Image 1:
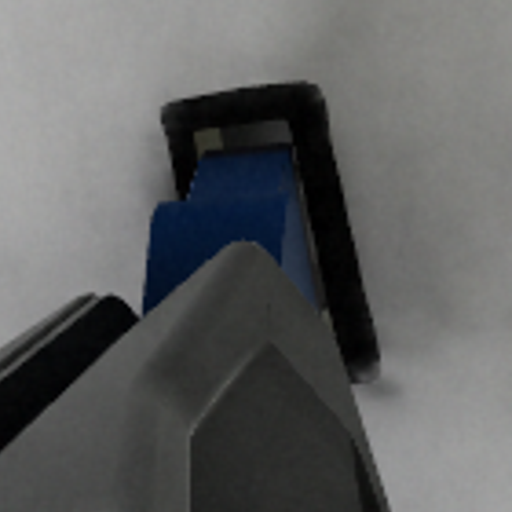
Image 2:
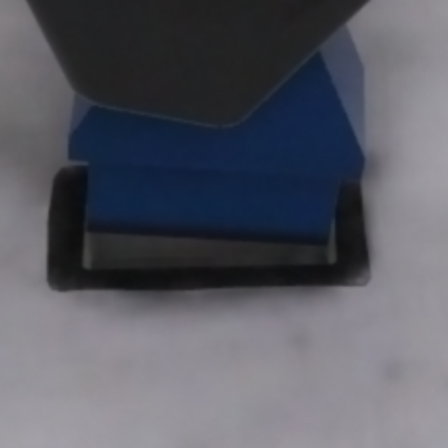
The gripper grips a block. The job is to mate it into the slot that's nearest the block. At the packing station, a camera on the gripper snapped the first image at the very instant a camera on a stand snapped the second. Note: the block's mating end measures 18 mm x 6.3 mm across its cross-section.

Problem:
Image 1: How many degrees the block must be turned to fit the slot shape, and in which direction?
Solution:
3° counterclockwise
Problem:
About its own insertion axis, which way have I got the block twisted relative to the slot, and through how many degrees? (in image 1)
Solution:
Clockwise, through 3 degrees.
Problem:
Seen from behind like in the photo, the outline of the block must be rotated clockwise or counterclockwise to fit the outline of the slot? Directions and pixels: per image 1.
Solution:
counterclockwise
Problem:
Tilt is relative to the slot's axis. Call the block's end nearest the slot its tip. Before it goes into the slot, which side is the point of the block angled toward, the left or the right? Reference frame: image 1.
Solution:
It's angled toward the left.
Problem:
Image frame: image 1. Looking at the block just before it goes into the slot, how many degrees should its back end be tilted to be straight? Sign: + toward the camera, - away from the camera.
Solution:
+3°
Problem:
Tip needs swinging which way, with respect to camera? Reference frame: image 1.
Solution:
Away from the camera.
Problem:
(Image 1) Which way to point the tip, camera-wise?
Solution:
Away from the camera.
